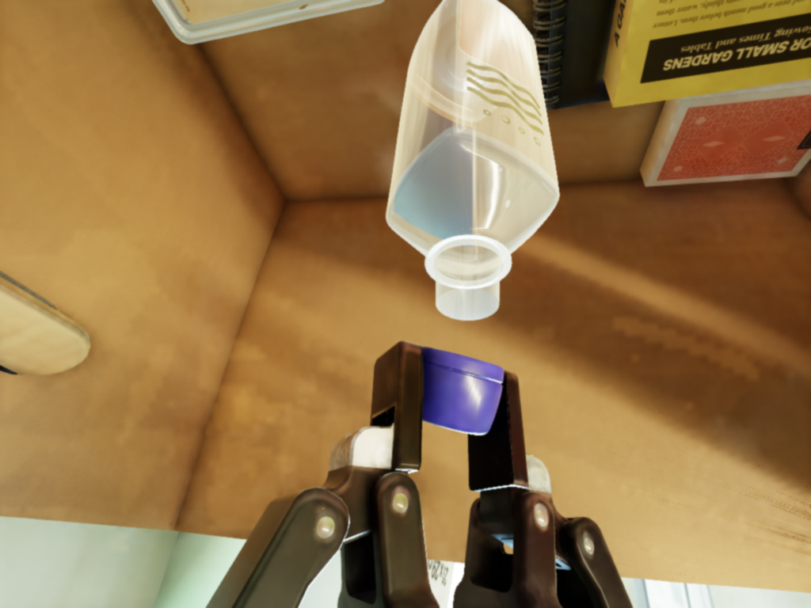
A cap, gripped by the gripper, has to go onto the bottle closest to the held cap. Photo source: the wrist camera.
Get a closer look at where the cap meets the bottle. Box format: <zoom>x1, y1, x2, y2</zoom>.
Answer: <zoom>310, 260, 540, 490</zoom>
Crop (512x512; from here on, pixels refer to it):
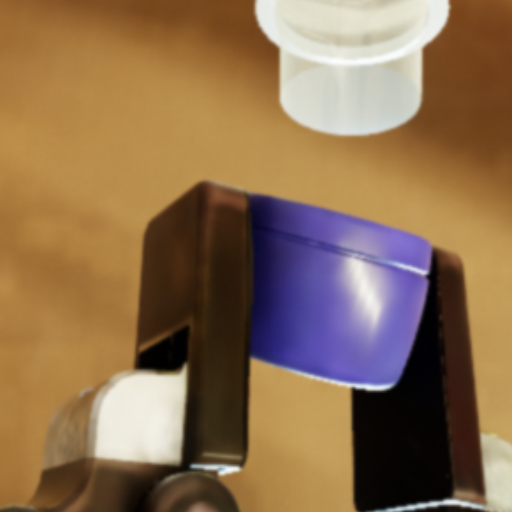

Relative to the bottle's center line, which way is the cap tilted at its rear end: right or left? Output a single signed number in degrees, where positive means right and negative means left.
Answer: -13

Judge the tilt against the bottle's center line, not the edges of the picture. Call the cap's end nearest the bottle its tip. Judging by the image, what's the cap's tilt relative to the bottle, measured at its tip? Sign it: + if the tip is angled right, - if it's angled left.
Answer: 13°

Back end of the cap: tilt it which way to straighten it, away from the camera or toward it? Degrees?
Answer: Toward the camera, 20°

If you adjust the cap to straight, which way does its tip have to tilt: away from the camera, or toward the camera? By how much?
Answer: Away from the camera, 20 degrees

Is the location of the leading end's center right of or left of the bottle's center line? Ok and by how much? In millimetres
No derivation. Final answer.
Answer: Left, 2 mm

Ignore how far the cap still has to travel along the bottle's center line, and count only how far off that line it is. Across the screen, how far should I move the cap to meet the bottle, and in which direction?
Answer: 2 mm to the right

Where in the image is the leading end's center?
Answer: (333, 217)

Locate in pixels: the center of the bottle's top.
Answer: (349, 101)

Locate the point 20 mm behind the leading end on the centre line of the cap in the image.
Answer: (301, 348)

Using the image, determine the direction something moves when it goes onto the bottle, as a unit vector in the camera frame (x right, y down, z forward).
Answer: [0.09, -0.85, 0.52]

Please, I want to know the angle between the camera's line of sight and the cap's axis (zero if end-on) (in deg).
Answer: 87 deg

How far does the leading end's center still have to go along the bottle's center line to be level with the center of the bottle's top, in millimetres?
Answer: 21 mm

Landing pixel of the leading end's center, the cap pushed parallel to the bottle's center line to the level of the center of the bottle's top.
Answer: (335, 101)

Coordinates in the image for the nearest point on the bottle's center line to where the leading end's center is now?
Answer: (348, 217)

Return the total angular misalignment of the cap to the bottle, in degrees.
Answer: 24 deg
